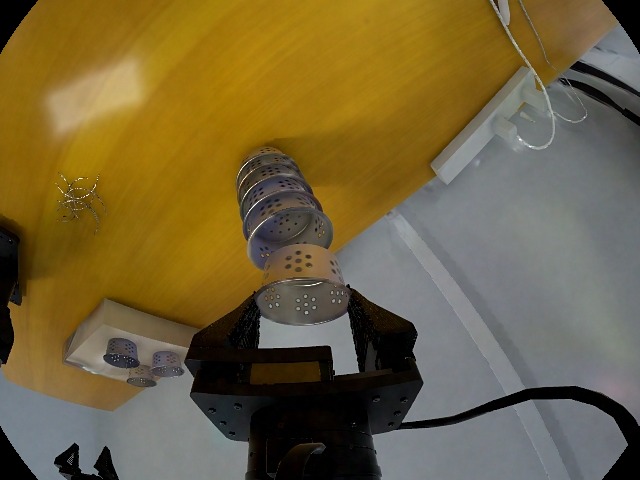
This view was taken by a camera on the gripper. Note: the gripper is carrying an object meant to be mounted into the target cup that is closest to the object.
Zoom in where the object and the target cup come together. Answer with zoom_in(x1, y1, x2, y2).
zoom_in(220, 150, 390, 320)
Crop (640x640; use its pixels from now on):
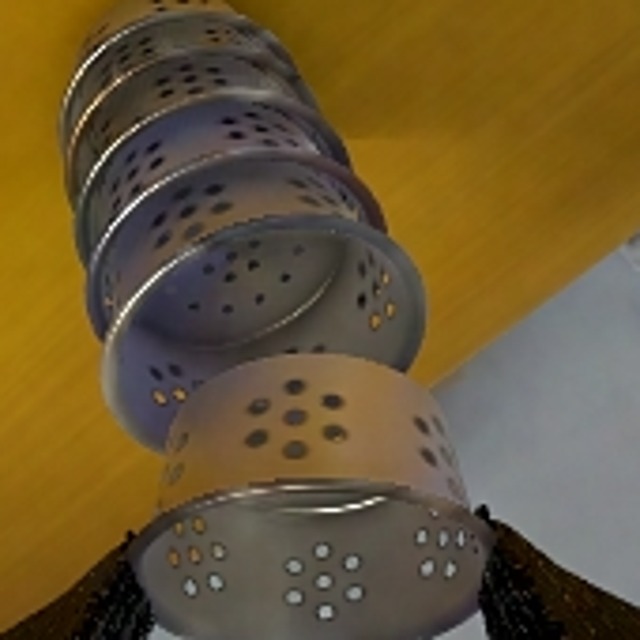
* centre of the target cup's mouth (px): x=270, y=355
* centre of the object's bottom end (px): x=309, y=439
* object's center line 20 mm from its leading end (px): x=311, y=518
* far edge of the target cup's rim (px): x=305, y=443
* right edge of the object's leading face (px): x=445, y=418
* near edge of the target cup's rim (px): x=228, y=243
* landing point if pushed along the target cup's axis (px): x=287, y=384
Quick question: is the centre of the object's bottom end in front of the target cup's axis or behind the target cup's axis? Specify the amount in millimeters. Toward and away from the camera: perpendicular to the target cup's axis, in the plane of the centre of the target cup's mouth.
behind, 10.8 mm
